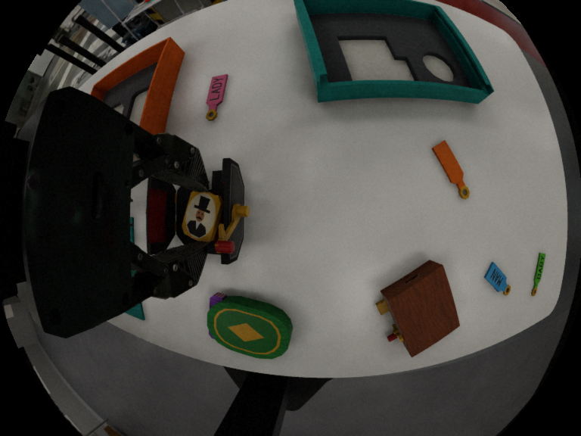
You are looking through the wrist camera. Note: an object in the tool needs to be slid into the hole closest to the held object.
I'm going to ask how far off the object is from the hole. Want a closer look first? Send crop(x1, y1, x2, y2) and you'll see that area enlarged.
crop(150, 170, 250, 270)
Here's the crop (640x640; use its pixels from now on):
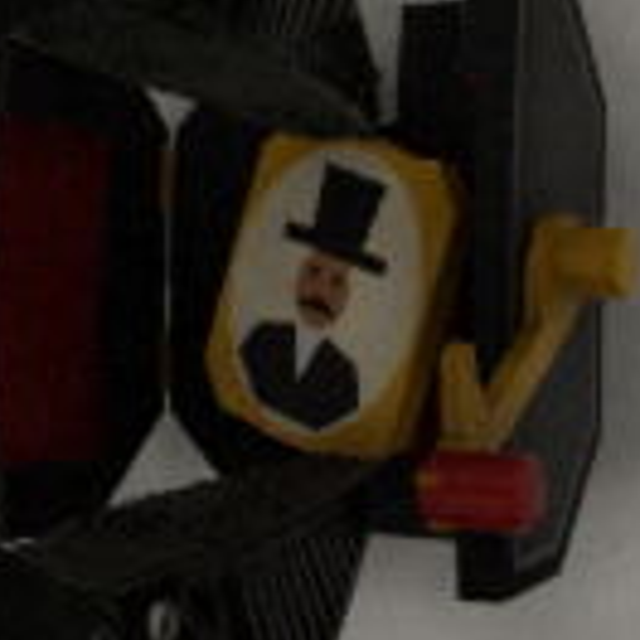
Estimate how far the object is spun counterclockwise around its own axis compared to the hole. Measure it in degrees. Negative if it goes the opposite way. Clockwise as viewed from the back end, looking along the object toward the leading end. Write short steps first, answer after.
Across its leading end, its midline runs from x=306, y=435 to x=392, y=144
Matched to the hole, that would run from x=346, y=446 to x=350, y=137
So it's rolled about 19° clockwise
Answer: -19
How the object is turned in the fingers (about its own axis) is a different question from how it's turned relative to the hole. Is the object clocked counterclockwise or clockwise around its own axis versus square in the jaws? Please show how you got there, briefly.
Across its leading end, its midline runs from x=306, y=435 to x=392, y=144
Square in the fingers, that would run from x=346, y=446 to x=350, y=137
So it's rolled about 19° clockwise
Answer: Clockwise
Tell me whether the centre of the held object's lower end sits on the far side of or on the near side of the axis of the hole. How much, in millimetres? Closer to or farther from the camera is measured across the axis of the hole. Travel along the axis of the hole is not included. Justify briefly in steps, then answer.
Leading end at x=346, y=291, hole at x=346, y=294
Gap along the axis ≈ 3.5 mm
Pushed straight in, it lands at x=357, y=292
Its miss has a component of 11.3 px to the near side
Scale that way ≈ 5.23 px/mm
Offset = 11.3 / 5.23 = 2.2 mm
Answer: Near side, 2.2 mm
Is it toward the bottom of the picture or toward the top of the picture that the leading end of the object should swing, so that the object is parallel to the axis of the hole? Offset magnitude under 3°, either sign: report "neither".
neither
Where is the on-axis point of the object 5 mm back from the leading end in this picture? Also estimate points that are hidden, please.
x=328, y=291
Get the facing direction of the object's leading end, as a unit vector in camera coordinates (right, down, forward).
[0.17, 0.01, 0.99]
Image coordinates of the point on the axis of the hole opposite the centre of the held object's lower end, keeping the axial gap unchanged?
x=334, y=294
